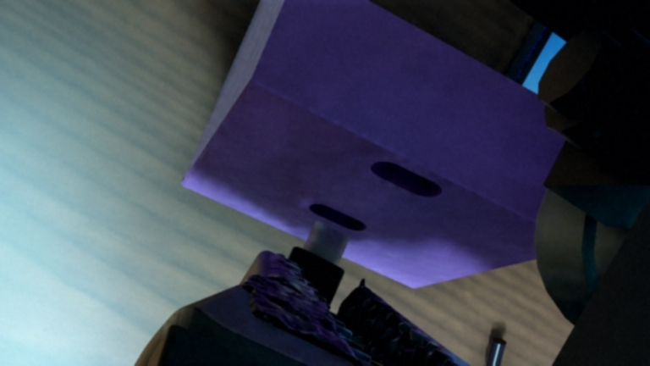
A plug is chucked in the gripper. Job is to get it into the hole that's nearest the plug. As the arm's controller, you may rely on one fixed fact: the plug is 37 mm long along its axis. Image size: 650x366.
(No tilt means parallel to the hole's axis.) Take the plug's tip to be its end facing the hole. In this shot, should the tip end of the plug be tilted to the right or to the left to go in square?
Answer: It should be tilted to the left.
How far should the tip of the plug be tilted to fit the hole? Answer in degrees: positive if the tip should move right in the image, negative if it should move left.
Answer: -6°
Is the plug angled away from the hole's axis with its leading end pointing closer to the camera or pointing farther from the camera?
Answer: closer
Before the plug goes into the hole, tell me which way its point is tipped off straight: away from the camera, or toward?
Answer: Toward
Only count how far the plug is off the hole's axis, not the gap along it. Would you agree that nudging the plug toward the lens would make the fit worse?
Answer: Yes
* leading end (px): [332, 229]
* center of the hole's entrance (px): [337, 217]
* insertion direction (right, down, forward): [0.31, -0.87, 0.38]
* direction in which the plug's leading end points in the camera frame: [0.41, -0.88, 0.24]
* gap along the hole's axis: 3.7 mm
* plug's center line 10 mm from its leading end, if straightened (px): [317, 274]
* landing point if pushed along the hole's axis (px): [338, 213]
